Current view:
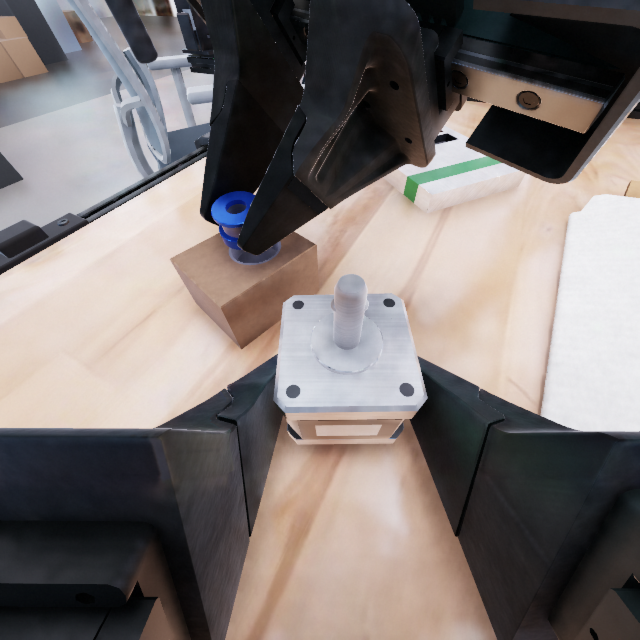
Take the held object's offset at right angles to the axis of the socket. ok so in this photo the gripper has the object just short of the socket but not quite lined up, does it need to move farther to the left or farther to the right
farther to the right
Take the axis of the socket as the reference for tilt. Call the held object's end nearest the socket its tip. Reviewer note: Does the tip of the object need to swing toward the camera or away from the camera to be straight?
The tip needs to swing 8° toward the camera.
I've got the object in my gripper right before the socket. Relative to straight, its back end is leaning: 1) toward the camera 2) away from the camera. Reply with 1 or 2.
1
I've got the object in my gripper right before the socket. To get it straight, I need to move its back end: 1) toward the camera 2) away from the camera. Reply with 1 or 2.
2
